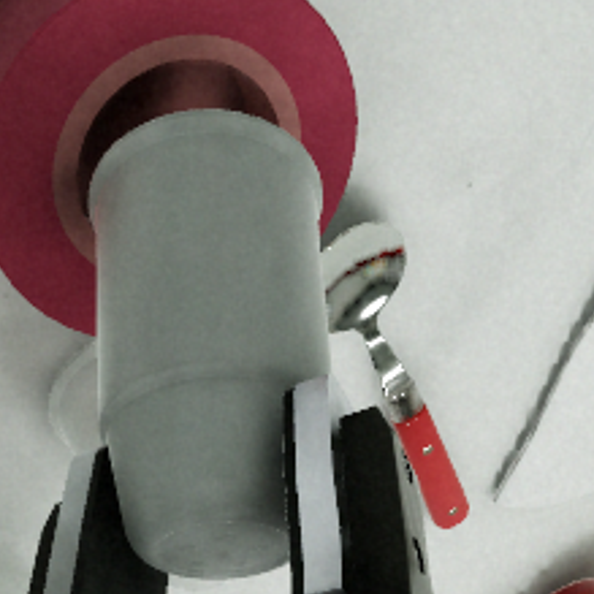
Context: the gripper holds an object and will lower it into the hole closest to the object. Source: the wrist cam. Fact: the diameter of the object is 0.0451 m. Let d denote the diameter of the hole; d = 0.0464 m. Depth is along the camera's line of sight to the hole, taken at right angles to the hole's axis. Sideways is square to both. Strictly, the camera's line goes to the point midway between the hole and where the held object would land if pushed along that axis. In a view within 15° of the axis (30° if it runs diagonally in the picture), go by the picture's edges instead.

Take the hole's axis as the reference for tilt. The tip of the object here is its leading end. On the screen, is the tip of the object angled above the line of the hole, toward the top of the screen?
Yes

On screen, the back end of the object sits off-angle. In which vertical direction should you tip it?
Up

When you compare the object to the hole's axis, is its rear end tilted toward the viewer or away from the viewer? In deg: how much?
0°

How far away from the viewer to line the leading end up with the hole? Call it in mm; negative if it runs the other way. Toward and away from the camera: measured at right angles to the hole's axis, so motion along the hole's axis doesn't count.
1

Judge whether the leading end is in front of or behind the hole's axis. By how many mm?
in front, 1 mm

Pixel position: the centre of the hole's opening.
(183, 165)

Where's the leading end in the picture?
(205, 198)

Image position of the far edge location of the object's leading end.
(269, 260)

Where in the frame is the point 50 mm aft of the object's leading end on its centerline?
(217, 419)

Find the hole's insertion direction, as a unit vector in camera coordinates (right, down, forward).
[-0.39, -0.51, 0.77]

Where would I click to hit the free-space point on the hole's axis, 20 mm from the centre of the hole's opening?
(224, 204)

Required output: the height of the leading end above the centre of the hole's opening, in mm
16 mm

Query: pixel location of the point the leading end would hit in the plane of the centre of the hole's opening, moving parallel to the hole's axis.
(174, 169)

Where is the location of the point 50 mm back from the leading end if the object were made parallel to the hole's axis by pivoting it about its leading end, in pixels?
(341, 333)
